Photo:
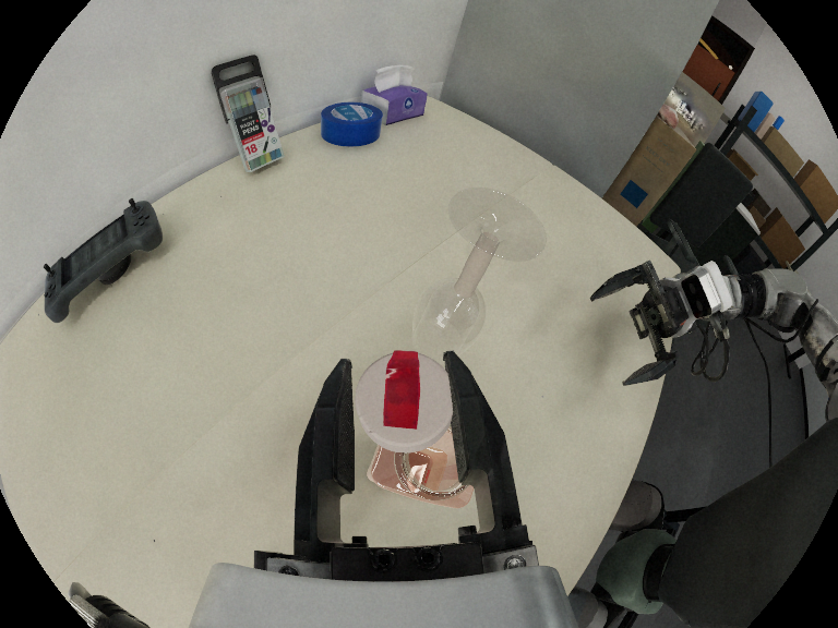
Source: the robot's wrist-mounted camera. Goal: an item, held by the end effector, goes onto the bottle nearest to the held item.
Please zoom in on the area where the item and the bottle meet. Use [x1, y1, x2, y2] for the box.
[260, 240, 570, 550]
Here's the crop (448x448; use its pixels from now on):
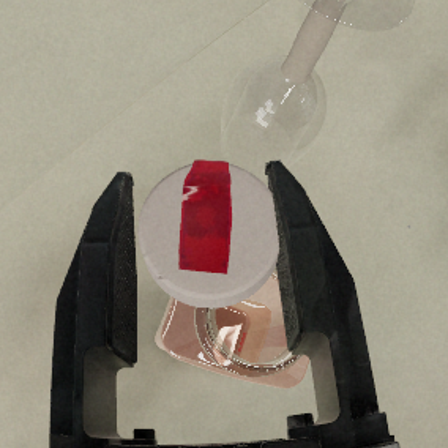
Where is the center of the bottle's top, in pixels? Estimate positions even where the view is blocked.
x=267, y=313
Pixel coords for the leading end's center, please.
x=211, y=239
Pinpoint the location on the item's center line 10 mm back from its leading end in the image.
x=210, y=230
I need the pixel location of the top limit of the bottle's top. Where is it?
x=266, y=258
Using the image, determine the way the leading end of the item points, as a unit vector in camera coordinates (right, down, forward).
[-0.01, 0.51, 0.86]
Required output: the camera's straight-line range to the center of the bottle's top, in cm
14.3 cm
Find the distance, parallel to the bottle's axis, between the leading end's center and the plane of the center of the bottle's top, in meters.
0.010 m
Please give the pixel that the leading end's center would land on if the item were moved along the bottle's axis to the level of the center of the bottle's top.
x=206, y=247
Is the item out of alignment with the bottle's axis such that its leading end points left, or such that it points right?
right
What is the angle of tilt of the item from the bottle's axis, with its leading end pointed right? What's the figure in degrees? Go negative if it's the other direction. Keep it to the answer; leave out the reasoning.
10
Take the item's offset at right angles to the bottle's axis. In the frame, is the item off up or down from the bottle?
up
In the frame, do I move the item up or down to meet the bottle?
down
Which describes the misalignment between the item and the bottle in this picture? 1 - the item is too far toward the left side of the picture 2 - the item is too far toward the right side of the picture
1
